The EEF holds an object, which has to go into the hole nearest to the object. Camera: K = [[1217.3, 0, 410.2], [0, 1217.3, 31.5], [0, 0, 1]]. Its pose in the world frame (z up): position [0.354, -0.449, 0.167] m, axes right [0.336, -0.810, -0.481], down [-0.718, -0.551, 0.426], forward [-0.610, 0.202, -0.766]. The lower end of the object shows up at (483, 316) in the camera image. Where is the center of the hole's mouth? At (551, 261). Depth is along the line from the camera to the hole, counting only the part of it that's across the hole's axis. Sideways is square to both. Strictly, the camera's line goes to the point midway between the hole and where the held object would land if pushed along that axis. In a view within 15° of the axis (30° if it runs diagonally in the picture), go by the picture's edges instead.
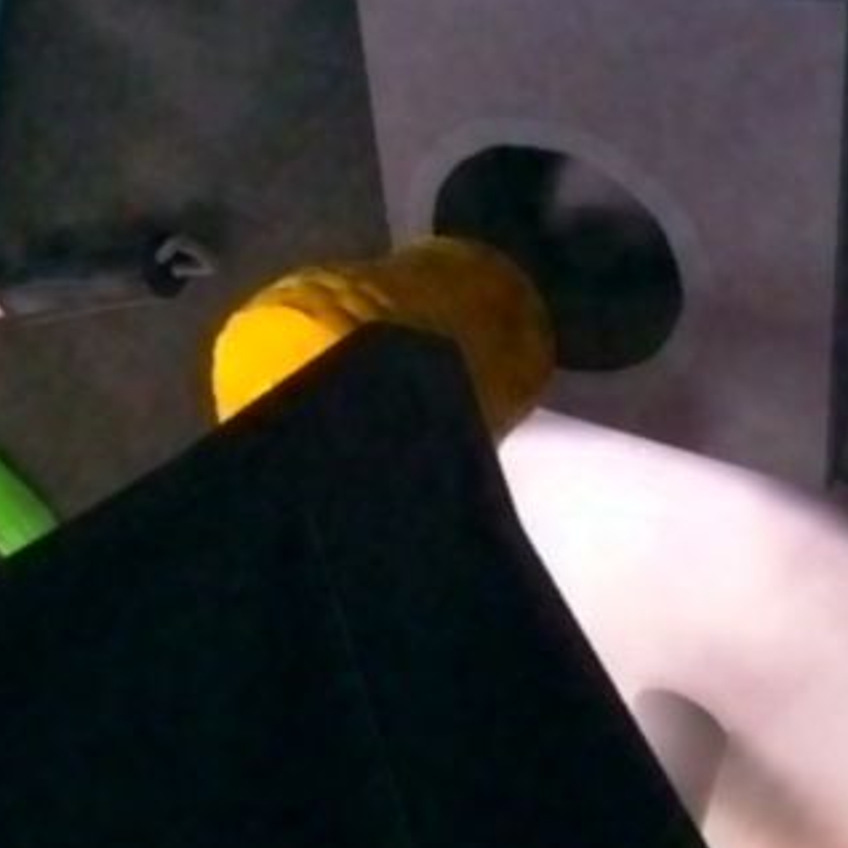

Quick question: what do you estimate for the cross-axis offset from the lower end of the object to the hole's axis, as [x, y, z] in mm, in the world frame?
[12.7, -3.5, 0.0]
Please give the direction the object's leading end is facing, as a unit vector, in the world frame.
[-0.02, -0.22, -0.97]
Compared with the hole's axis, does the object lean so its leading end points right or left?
right
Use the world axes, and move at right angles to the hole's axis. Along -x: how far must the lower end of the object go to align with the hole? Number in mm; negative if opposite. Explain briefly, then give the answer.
Move right ≈ 3.3 mm, along [-0.02, -1.00, 0.00]
Move farther from the camera ≈ -12.7 mm, along [-1.00, 0.02, 0.00]
x: 3.3 × -0.02 + -12.7 × -1.0 = 12.6 mm
Answer: -12.6
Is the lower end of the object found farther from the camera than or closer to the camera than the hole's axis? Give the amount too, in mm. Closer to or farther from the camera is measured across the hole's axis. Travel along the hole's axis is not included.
farther, 12.7 mm
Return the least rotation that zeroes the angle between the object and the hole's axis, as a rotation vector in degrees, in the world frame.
[13, -1, 0]
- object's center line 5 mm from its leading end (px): (462, 332)
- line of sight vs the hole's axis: 44°
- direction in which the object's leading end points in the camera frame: [0.64, -0.28, 0.71]
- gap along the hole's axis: 4.0 mm
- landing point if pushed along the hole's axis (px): (495, 299)
